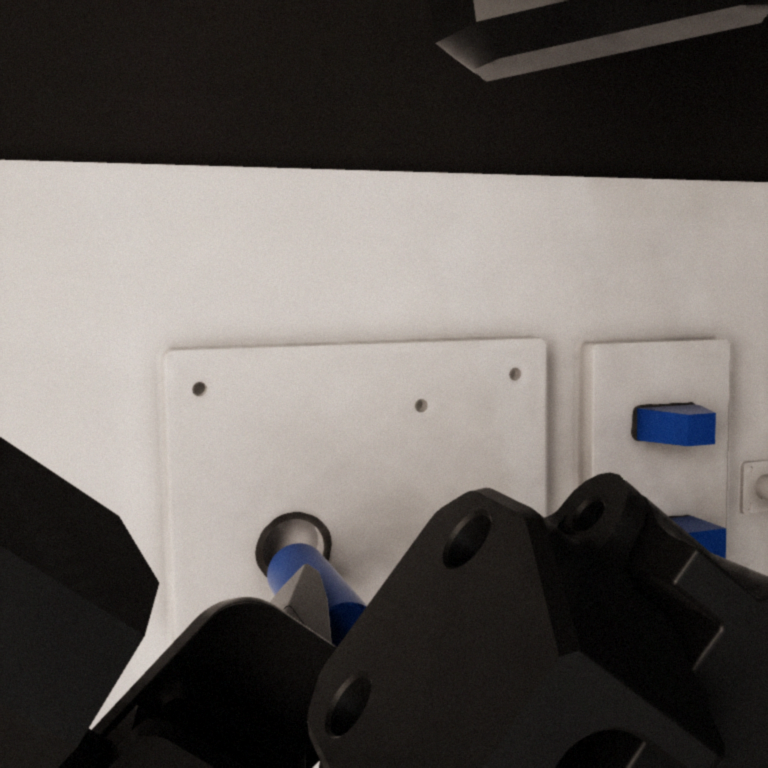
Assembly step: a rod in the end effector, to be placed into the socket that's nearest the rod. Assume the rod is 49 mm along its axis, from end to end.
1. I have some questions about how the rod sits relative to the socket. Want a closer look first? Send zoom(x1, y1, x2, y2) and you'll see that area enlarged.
zoom(210, 480, 430, 700)
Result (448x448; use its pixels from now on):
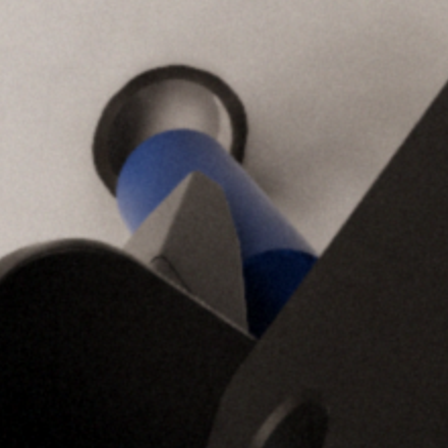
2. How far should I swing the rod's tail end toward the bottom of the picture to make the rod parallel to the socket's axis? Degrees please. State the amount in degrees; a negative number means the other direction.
0
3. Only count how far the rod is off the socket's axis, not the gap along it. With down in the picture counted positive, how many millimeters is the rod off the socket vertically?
4 mm
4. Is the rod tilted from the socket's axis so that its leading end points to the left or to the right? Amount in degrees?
0°
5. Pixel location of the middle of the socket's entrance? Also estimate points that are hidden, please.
(170, 142)
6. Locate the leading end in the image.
(176, 188)
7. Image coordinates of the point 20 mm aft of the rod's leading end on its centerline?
(212, 236)
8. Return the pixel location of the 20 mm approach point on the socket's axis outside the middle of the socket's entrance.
(205, 186)
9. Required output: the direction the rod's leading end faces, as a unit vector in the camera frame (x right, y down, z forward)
[-0.31, -0.09, 0.95]
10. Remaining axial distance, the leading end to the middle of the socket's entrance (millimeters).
7 mm
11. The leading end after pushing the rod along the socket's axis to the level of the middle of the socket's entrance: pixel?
(165, 173)
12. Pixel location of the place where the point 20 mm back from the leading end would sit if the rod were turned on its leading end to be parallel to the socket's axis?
(212, 237)
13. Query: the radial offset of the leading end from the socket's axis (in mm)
4
